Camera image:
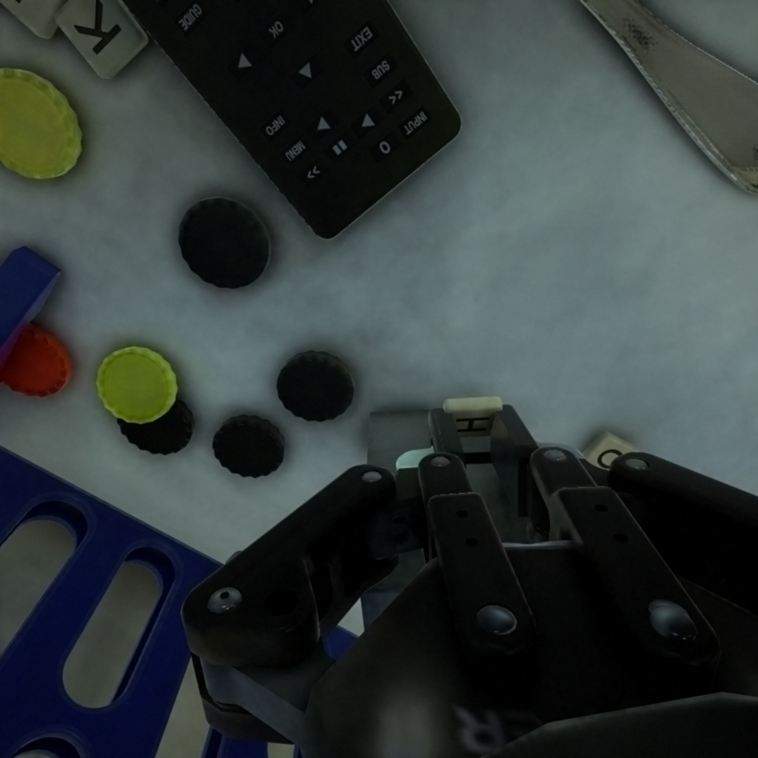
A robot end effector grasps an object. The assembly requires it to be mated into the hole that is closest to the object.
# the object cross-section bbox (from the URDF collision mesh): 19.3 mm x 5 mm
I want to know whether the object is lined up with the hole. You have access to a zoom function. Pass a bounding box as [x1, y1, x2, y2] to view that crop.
[400, 360, 530, 490]
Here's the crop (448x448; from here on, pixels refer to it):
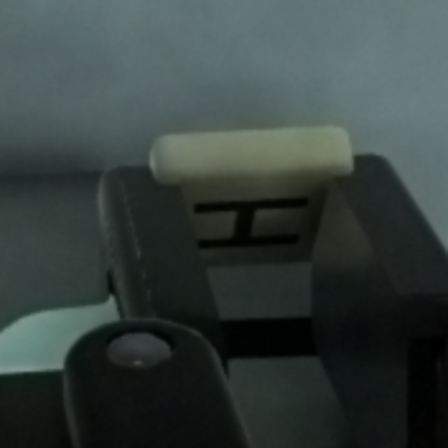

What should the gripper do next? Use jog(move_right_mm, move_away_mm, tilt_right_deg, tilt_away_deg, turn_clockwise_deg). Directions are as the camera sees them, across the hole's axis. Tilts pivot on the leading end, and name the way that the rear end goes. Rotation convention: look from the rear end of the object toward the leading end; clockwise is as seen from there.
jog(0.3, 0.2, -5, 24, 2)
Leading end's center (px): [234, 250]
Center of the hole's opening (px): [234, 339]
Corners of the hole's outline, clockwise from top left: [136, 324], [323, 317], [335, 354], [142, 361]
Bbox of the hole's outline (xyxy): [136, 317, 335, 361]
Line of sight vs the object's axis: 31 degrees

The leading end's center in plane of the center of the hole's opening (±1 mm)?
No
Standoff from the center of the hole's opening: 12.0 mm
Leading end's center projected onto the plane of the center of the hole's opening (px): [231, 340]
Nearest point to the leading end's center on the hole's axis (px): [237, 249]
